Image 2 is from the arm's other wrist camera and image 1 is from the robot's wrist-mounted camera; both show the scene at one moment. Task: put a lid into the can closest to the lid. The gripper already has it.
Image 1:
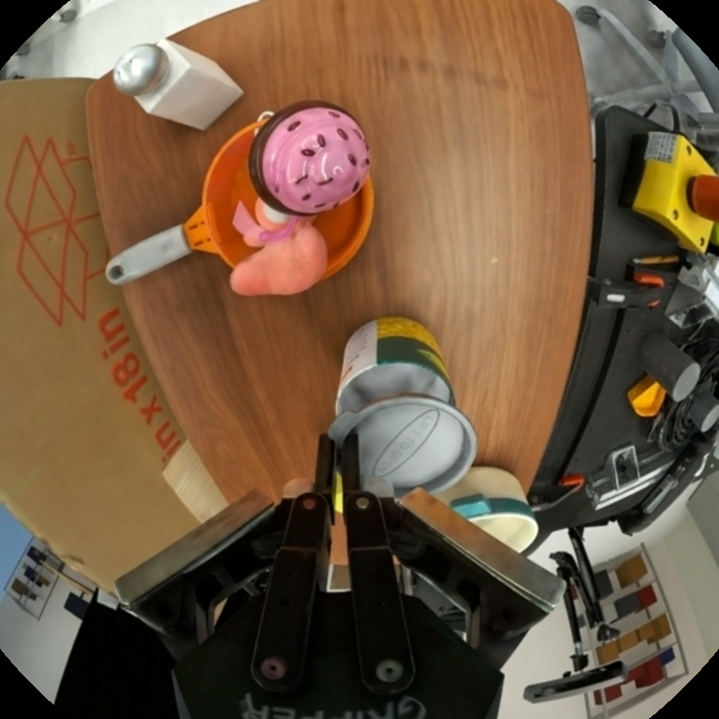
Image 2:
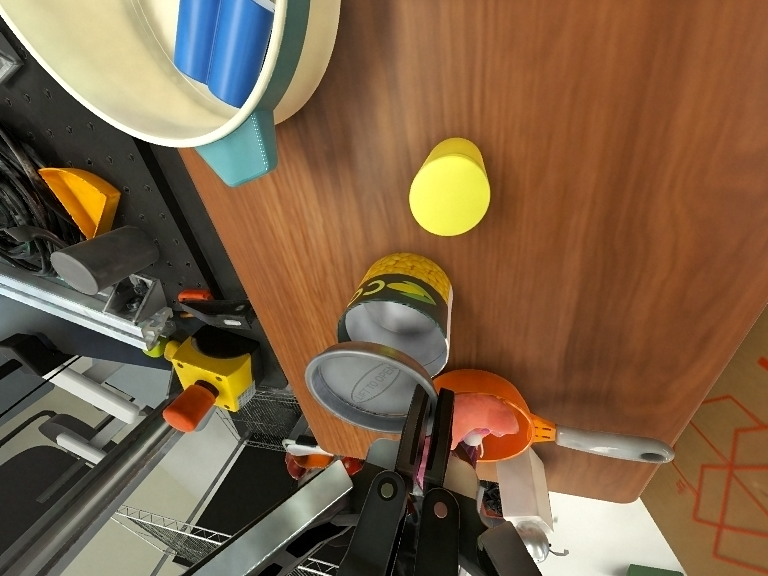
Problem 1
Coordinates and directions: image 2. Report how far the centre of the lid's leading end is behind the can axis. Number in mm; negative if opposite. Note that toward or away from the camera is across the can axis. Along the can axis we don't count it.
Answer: +1.1

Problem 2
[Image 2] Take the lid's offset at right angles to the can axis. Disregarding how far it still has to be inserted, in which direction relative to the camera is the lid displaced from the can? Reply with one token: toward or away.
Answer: away

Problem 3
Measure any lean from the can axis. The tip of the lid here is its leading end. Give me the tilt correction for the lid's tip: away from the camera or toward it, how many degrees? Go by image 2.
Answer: Away from the camera, 5.7°

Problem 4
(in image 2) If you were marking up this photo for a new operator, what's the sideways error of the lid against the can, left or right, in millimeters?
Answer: Left, 2.5 mm
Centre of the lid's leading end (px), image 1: (404, 445)
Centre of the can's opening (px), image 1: (396, 412)
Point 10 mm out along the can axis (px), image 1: (397, 424)
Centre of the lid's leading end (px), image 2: (374, 380)
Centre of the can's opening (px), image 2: (390, 346)
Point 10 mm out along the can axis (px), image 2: (386, 359)
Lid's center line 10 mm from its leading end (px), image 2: (369, 399)
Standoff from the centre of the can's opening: 24.8 mm
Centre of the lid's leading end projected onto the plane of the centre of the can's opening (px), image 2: (385, 346)
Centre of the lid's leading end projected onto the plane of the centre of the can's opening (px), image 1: (401, 411)
